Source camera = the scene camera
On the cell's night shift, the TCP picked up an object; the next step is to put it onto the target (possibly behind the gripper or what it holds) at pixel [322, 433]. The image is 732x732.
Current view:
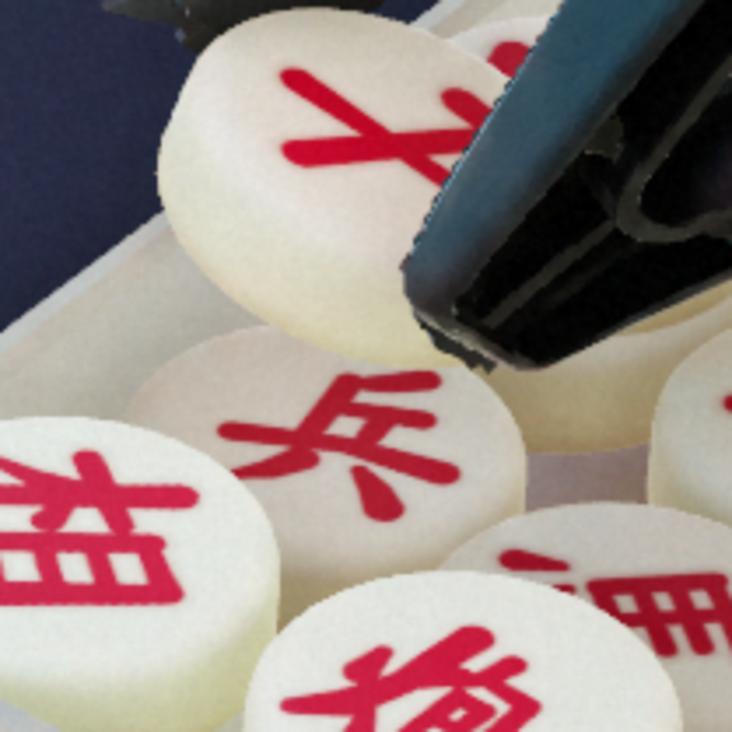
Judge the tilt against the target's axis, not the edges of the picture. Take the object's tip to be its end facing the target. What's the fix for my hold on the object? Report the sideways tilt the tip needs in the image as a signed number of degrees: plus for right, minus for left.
16.5°

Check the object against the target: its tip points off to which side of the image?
Left

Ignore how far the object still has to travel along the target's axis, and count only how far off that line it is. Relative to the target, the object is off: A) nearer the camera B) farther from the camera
A

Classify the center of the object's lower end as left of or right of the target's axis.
Right

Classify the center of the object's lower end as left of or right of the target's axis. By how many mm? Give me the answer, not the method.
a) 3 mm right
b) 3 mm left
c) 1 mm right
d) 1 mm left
c
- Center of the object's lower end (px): (348, 241)
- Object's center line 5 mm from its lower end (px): (374, 181)
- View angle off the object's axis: 55.0°
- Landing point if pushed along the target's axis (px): (334, 457)
